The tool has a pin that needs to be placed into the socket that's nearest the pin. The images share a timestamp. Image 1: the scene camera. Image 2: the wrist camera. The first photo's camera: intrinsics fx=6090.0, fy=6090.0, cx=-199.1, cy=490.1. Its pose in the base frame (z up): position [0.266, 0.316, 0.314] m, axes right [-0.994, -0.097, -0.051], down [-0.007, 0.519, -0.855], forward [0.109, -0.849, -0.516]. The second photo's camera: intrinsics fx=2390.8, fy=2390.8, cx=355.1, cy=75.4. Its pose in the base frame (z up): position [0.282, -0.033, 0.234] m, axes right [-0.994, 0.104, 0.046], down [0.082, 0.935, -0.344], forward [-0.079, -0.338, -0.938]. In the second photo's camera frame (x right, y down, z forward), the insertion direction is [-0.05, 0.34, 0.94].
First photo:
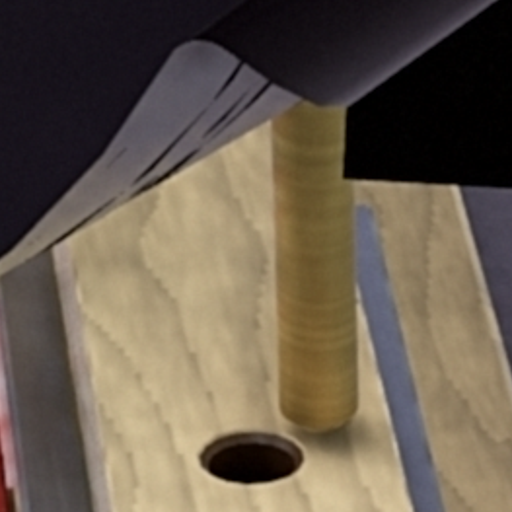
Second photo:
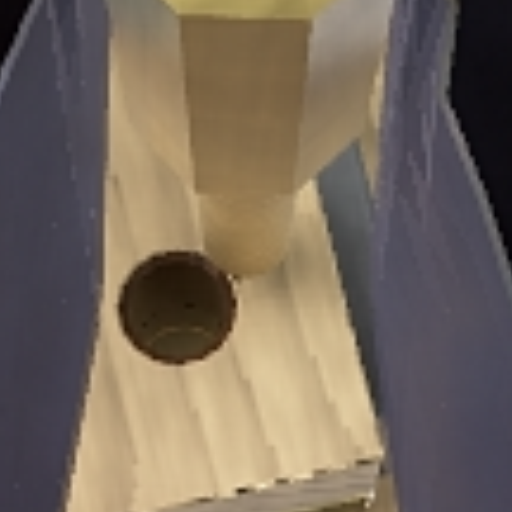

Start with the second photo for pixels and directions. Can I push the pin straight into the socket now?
Not yet. Swing the pin's top 6 deg away from the viewer, pivoting on its bottom. Shift the pin 5 mm to the left and 4 mm toward the viewer. Then slide it straight in.
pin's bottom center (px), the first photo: [319, 419]
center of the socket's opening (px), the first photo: [251, 456]
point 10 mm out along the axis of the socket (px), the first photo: [249, 339]
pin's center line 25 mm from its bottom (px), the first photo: [312, 141]
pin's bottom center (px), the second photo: [246, 236]
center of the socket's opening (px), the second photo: [177, 306]
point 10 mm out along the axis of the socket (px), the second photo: [173, 265]
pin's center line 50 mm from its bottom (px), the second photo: [248, 42]
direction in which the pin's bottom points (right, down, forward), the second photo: [-0.05, 0.24, 0.97]
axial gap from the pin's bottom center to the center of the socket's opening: 1 mm
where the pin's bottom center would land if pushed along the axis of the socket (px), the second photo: [246, 239]
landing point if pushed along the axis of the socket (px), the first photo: [319, 428]

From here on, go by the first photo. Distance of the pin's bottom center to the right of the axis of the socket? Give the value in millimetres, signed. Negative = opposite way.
5
